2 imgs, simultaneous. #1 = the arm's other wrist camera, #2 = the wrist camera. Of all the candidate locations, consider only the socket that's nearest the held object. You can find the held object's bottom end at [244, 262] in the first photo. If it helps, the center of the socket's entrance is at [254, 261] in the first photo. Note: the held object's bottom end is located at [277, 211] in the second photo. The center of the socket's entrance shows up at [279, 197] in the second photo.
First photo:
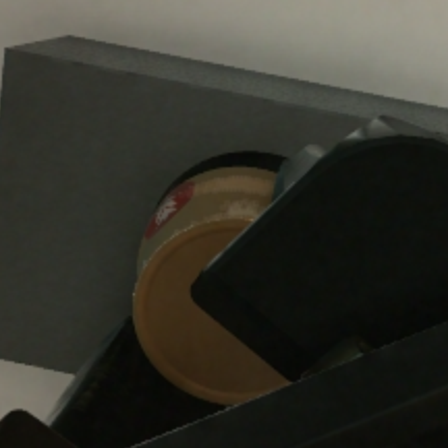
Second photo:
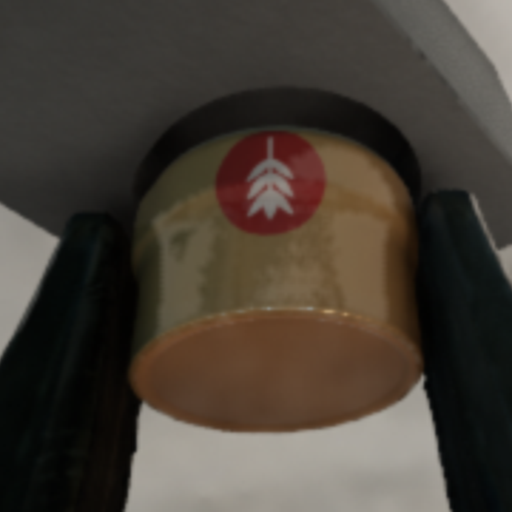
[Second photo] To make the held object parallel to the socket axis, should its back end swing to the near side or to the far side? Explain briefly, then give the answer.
If it were straight, the held object would be seen about 51° from end-on
It's seen about 56° from end-on
Its back end leans 56 - 51 = 5° to the far side, so its leading end points to the near side
Answer: Near side
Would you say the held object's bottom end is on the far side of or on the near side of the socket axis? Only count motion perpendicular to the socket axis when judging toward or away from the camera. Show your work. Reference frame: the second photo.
The second photo: leading end at [277, 211], socket at [279, 197]
The first photo: leading end at [244, 262], socket at [254, 261]
Let g be the gap along the axis, d the offset away from the second photo's camera, and s the offset to the right in the second photo
s ≈ -0.3 mm
In the second photo it looks 1.9 mm out along the axis: 0.77 g + 0.64 d = 1.9
In the first photo it looks -1.6 mm across the axis (right is positive): 0.85 d + 0.53 s = -1.6
Solving: g = 3.9 mm, d = -1.7 mm
Answer: Near side
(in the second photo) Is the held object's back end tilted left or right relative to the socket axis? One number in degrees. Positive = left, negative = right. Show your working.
Leading end at [277, 211]
20 mm back along its center line: [278, 368]
If it were straight, that would be at [280, 360]
The difference has a component of 2.7 px left
At about 9.1 px/mm, that's 2.7 / 9.1 = 0.3 mm
Its back end leans asin(0.3 / 20) = 1° that way, so its leading end points right
Answer: 1
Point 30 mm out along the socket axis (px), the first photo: [235, 324]
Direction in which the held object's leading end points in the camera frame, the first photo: [0.05, -0.34, 0.94]
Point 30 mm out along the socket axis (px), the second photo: [285, 428]
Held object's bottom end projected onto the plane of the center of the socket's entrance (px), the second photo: [277, 189]
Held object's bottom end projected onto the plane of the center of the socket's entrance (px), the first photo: [246, 255]
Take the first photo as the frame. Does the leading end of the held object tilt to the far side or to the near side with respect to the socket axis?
Near side
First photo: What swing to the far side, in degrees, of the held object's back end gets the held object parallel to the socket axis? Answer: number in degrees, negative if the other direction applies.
-3
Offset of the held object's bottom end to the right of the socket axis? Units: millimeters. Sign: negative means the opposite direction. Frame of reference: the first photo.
-1.6
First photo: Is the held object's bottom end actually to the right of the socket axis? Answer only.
No
